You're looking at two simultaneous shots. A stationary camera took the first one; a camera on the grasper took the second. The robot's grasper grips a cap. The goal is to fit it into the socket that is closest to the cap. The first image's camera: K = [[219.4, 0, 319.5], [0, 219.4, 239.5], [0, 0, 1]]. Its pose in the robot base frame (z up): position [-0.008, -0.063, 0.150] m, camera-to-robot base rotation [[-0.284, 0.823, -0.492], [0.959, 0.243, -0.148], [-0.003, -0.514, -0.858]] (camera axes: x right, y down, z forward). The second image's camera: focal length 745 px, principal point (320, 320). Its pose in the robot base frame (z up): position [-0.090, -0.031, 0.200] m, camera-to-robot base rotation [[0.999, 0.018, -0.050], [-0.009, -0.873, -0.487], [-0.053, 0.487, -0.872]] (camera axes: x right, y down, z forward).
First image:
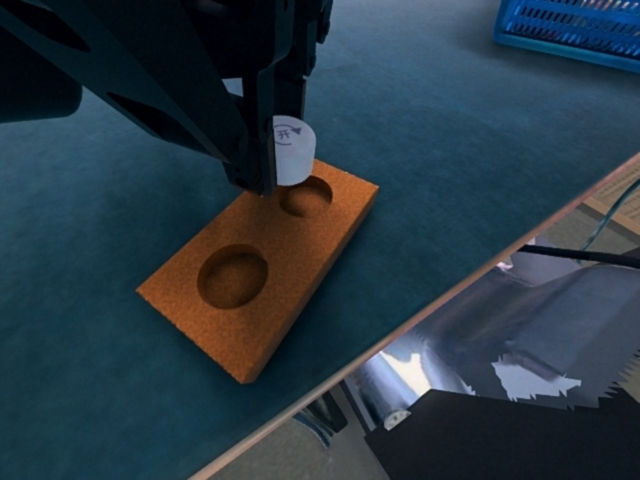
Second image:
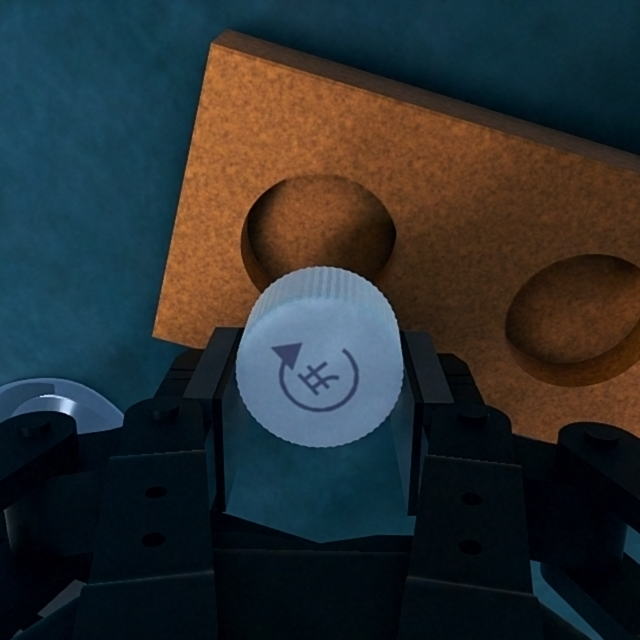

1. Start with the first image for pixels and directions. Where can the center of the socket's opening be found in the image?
(304, 194)
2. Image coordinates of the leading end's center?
(284, 163)
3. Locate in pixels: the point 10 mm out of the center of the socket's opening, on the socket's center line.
(303, 183)
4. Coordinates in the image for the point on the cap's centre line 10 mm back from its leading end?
(284, 149)
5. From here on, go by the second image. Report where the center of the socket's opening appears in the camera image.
(318, 249)
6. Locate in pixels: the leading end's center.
(322, 339)
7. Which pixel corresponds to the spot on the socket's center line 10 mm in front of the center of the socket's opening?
(316, 267)
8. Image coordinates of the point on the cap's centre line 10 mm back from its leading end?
(320, 358)
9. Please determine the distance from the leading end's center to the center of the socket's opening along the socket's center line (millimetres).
24
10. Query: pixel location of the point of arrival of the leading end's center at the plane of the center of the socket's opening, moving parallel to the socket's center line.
(327, 287)
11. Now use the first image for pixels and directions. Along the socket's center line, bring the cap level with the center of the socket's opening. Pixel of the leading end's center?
(289, 193)
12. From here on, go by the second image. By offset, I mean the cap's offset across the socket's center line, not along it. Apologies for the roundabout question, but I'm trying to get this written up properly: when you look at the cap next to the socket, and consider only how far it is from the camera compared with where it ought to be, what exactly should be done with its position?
Move it closer to the camera
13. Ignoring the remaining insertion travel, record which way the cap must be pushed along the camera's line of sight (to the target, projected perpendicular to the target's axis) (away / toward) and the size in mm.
Toward, 9 mm
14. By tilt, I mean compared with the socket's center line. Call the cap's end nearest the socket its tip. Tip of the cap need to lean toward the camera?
Yes
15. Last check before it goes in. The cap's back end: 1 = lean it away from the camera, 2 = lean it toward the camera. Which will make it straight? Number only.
1
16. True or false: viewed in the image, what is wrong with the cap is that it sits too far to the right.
True
